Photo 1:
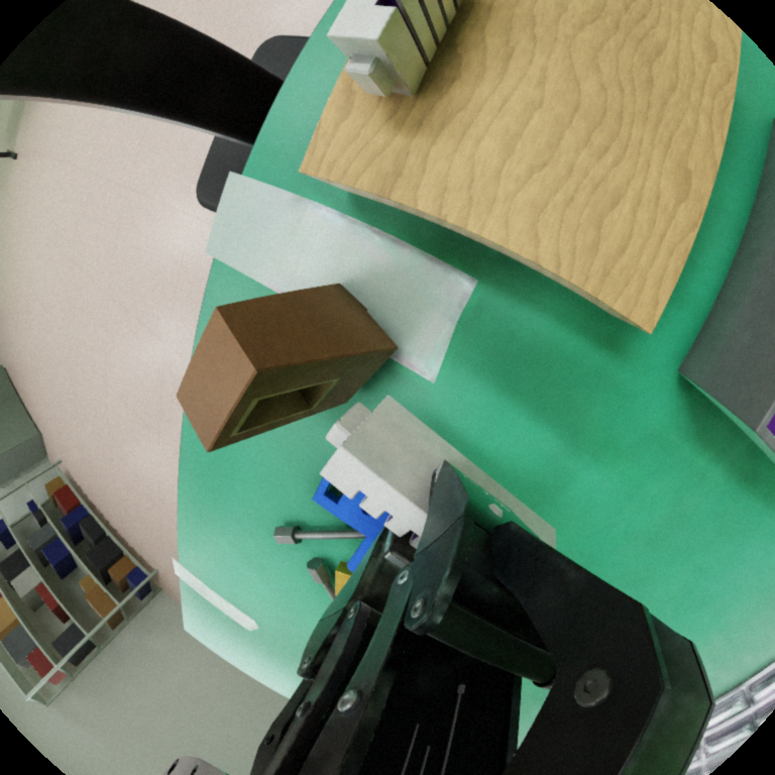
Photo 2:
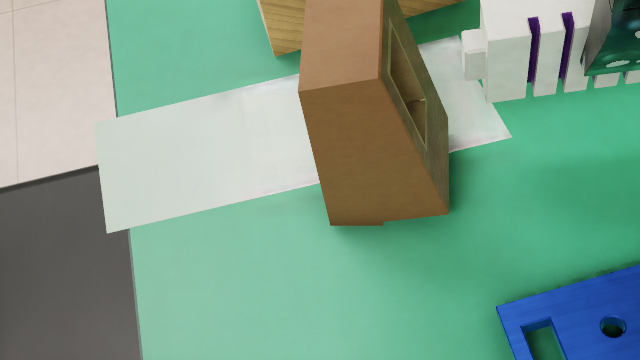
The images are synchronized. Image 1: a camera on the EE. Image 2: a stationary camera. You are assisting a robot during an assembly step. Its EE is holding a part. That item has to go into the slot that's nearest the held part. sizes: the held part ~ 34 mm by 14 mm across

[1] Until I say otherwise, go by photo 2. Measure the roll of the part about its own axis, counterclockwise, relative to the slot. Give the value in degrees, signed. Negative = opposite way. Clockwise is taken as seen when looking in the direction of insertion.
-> 5
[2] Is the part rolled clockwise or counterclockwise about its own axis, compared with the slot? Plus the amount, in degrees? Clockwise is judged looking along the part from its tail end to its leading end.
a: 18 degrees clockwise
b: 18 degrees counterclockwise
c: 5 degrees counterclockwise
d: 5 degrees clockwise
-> c
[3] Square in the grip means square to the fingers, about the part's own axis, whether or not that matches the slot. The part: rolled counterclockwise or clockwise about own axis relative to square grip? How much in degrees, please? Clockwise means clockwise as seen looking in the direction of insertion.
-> counterclockwise, 8 degrees
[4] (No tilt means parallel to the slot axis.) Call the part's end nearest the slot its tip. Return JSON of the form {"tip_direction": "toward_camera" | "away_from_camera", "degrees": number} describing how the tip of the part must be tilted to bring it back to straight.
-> {"tip_direction": "away_from_camera", "degrees": 13}
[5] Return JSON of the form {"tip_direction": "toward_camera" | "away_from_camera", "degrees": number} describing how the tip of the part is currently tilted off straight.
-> {"tip_direction": "toward_camera", "degrees": 13}
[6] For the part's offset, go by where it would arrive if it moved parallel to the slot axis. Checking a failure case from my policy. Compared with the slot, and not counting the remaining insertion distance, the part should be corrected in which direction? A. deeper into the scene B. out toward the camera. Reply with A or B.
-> B
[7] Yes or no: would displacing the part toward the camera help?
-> Yes
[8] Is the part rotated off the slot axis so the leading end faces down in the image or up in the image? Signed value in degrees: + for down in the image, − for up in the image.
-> -1
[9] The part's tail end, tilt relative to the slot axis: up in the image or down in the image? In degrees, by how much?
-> down, 1 degree
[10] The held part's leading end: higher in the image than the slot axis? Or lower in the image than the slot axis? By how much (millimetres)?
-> higher, 6 mm
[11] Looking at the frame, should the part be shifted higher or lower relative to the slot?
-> Lower
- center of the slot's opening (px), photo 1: (289, 404)
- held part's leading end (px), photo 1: (341, 418)
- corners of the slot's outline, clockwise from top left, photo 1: (258, 399), (335, 380), (311, 408), (236, 433)
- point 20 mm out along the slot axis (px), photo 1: (325, 454)
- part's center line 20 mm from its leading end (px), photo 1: (392, 460)
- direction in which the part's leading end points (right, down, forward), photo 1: [-0.78, -0.63, 0.06]
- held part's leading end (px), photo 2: (463, 56)
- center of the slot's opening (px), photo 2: (409, 87)
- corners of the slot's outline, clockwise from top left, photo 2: (391, 25), (425, 99), (425, 144), (390, 74)
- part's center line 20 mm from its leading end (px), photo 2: (532, 46)
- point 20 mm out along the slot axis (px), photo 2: (478, 76)
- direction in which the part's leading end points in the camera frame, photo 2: [-0.99, 0.13, 0.10]
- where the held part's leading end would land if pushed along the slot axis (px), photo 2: (412, 65)
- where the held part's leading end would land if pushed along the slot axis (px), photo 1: (313, 381)
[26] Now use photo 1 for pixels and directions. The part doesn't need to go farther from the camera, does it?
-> Yes, it does.
